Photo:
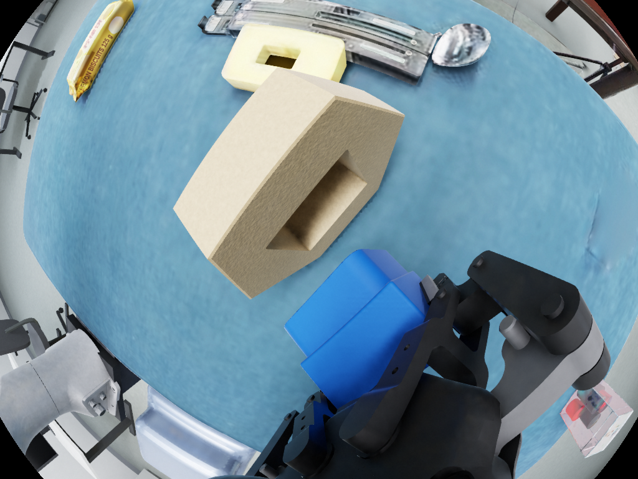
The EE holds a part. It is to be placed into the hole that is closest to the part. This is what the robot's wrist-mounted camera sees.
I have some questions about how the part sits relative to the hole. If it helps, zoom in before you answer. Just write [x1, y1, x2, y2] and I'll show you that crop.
[70, 90, 400, 420]
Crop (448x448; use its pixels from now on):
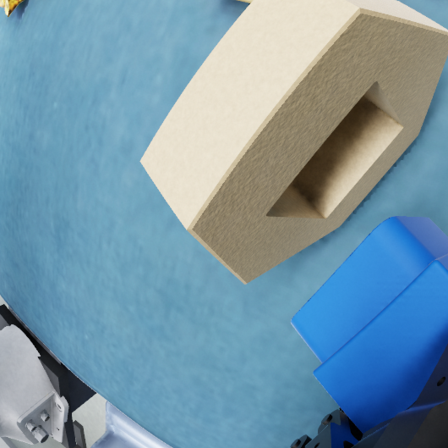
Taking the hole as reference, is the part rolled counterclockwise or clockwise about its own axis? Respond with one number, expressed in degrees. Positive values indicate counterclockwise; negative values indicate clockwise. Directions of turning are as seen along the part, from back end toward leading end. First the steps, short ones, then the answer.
Across its leading end, its midline runs from (323, 311) to (414, 216)
Matched to the hole, that would run from (319, 312) to (416, 216)
So it's rolled about 7° counterclockwise
=> +7
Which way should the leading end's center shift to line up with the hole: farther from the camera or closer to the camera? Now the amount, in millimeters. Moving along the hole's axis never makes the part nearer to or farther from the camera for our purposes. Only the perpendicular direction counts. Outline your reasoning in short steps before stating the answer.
Leading end at (365, 267), hole at (346, 163)
Gap along the axis ≈ 38.8 mm
Pushed straight in, it lands at (303, 205)
Its miss has a component of 2.6 px closer to the camera
Scale that way ≈ 0.78 px/mm
Offset = 2.6 / 0.78 = 3.3 mm
=> 3.3 mm farther
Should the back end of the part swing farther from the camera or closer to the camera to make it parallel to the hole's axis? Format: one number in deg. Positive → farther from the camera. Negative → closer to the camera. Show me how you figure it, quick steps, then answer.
If it were straight, the part would be seen about 84° from end-on
It's seen about 78° from end-on
Its back end leans 84 - 78 = 6° closer to the camera, so its leading end points farther from the camera
=> +6
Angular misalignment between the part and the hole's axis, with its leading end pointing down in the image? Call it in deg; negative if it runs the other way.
-3
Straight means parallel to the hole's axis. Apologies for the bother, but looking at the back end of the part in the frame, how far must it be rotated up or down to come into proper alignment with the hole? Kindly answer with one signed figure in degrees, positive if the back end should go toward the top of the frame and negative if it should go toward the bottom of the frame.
+3°
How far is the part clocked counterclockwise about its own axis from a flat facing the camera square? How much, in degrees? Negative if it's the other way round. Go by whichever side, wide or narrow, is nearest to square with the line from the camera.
+23
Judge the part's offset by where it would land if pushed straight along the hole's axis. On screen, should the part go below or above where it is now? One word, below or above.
above
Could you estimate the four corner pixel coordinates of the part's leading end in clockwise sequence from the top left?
(385, 214), (432, 216), (353, 298), (282, 327)
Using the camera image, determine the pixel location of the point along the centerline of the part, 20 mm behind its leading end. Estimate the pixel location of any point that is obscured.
(397, 303)
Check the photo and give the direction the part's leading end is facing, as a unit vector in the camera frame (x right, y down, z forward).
[-0.62, -0.68, 0.39]
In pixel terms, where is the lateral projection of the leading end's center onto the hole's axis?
(410, 221)
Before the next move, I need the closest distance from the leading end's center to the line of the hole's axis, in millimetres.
27.0
